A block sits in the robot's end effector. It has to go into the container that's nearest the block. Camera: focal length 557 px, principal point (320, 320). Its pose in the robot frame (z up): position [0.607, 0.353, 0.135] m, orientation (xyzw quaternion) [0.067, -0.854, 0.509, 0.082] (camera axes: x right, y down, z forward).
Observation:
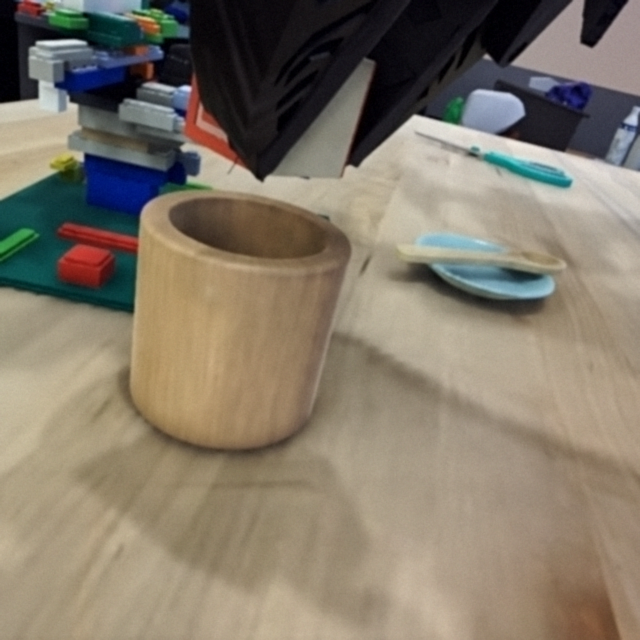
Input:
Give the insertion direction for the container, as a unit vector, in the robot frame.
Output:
[0.00, 0.00, -1.00]

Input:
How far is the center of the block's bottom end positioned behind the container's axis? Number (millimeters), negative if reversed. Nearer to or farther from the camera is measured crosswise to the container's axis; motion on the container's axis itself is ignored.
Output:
-4

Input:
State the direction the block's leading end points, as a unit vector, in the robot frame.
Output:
[0.07, 0.03, -1.00]

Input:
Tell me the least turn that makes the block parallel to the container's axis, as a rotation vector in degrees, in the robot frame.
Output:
[-2, 4, 0]

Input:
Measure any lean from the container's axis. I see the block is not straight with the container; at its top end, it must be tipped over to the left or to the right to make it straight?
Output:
It must be tipped to the left.

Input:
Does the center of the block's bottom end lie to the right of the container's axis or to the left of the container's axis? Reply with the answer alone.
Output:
right

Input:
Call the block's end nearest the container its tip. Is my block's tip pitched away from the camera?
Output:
No.

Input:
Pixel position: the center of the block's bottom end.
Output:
(264, 157)

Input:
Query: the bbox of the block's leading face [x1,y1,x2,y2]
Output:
[182, 135, 342, 179]

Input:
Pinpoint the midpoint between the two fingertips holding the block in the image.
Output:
(274, 130)

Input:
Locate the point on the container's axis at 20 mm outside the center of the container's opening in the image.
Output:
(262, 152)

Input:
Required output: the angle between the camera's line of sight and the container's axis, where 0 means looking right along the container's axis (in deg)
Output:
70.2

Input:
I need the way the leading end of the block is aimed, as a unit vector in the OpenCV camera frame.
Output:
[-0.28, 0.86, 0.43]

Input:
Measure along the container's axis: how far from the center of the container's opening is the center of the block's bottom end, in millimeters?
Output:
20 mm

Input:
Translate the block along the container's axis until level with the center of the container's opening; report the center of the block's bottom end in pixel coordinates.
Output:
(252, 229)

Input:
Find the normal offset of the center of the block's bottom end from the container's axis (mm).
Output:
4
